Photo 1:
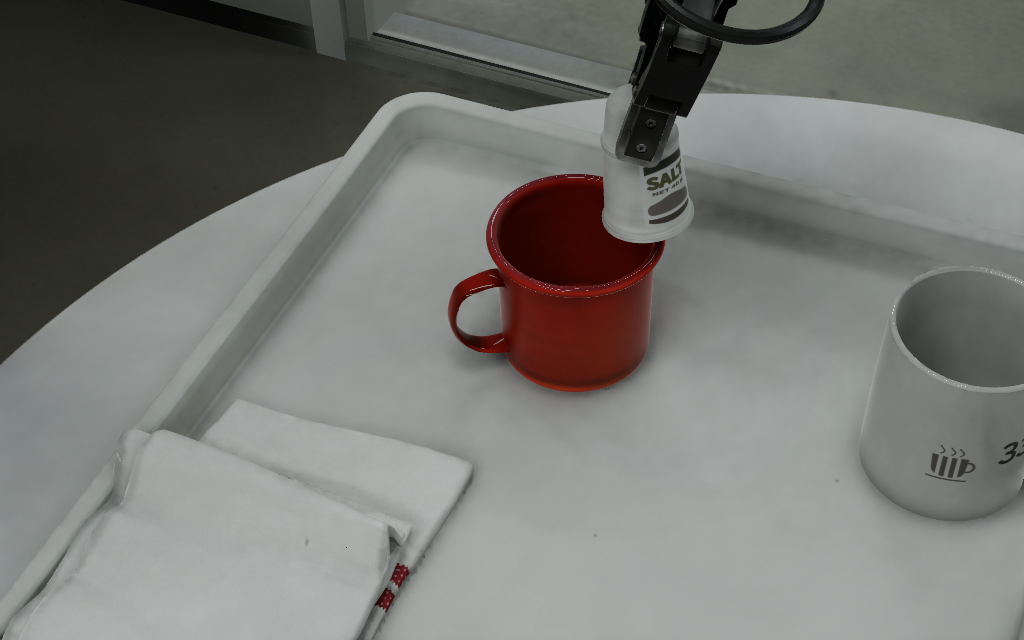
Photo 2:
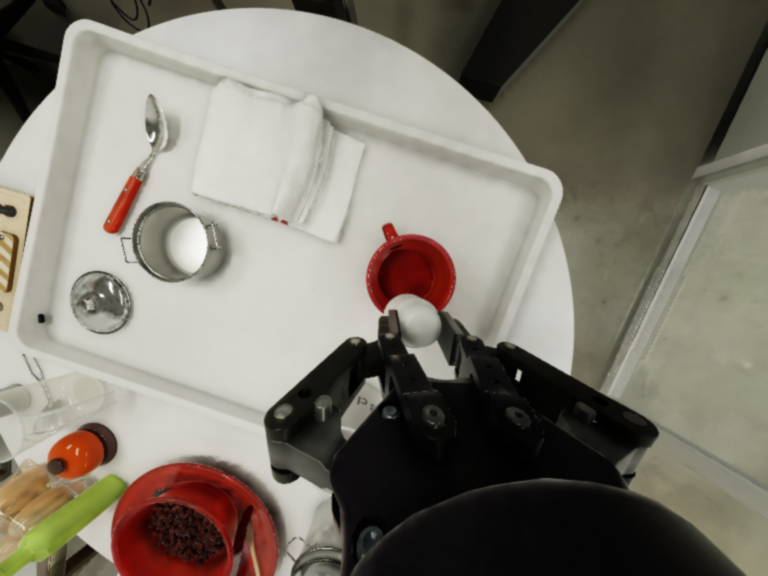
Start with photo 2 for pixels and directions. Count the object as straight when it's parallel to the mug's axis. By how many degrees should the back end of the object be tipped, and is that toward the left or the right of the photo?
5°, toward the left.
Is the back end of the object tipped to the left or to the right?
right
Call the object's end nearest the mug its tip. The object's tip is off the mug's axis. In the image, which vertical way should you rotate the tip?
Up
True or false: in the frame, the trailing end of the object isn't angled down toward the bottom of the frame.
True
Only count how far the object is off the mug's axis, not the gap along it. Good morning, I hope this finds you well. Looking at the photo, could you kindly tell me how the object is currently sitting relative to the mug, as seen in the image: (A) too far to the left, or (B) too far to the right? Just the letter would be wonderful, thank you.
A
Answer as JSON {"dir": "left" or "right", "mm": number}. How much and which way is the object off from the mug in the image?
{"dir": "left", "mm": 5}
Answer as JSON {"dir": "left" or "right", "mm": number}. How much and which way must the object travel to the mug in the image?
{"dir": "right", "mm": 5}
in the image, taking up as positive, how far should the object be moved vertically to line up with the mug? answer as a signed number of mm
+36 mm
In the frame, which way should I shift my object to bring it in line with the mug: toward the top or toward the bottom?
top
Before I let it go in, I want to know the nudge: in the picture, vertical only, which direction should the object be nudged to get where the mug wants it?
Up
